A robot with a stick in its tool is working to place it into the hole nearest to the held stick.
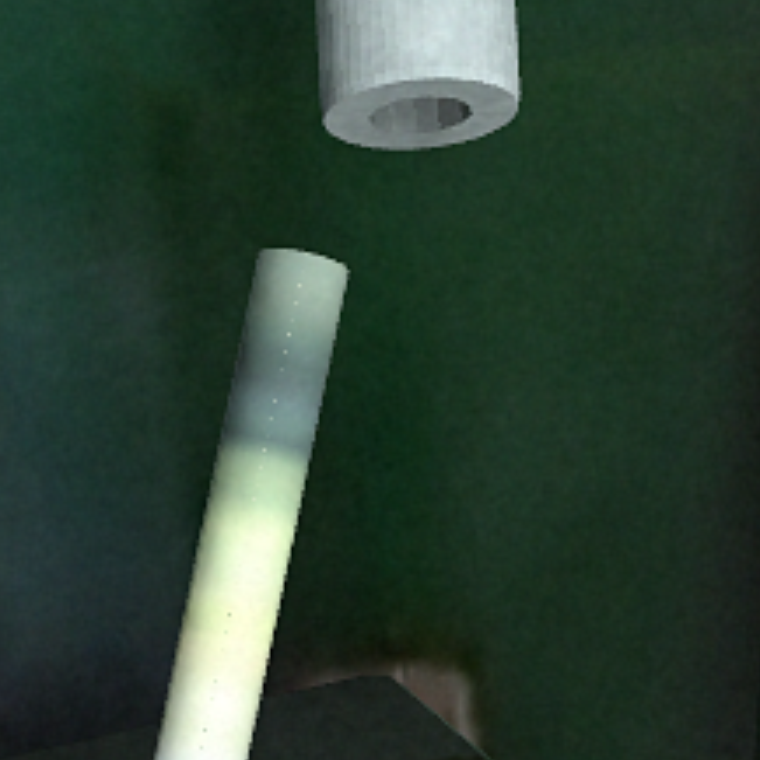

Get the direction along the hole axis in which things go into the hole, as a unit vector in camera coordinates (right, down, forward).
[-0.05, -1.00, 0.03]
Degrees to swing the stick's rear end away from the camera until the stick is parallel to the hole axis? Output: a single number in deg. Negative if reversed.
-2
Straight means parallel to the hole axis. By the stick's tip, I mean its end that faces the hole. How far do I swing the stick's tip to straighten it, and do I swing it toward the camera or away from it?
2°, away from the camera
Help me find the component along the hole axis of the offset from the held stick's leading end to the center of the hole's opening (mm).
9 mm
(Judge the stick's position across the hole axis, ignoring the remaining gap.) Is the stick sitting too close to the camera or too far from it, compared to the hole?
Too close
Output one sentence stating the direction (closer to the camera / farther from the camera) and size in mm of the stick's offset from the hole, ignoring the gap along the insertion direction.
The stick is 4 mm closer to the camera.
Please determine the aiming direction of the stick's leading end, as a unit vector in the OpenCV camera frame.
[0.20, -0.98, -0.03]
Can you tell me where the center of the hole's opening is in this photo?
(420, 115)
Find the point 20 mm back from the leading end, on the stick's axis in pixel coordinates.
(226, 635)
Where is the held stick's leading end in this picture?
(303, 261)
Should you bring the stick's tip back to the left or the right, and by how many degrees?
The left, 15°
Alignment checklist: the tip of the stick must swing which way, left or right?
left
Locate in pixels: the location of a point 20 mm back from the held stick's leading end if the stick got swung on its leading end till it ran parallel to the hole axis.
(322, 642)
